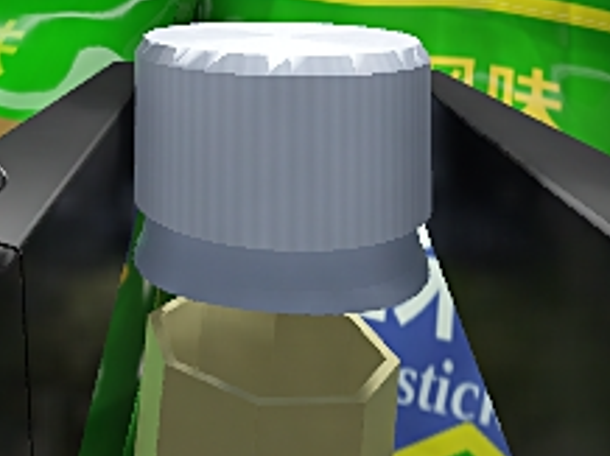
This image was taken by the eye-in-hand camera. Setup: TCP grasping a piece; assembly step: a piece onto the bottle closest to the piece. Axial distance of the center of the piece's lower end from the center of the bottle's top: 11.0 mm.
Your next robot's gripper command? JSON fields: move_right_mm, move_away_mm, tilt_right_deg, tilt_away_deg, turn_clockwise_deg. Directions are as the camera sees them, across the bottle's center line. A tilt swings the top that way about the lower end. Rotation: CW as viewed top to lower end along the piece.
{"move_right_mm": -0.2, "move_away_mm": -0.4, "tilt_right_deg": 5, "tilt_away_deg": 2, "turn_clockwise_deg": 0}
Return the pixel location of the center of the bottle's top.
(269, 336)
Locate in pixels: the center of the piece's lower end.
(279, 245)
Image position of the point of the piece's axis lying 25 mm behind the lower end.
(279, 46)
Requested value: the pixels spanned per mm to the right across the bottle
8.1
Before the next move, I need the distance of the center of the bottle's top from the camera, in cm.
11.1 cm
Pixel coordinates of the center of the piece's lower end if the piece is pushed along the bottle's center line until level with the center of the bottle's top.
(271, 335)
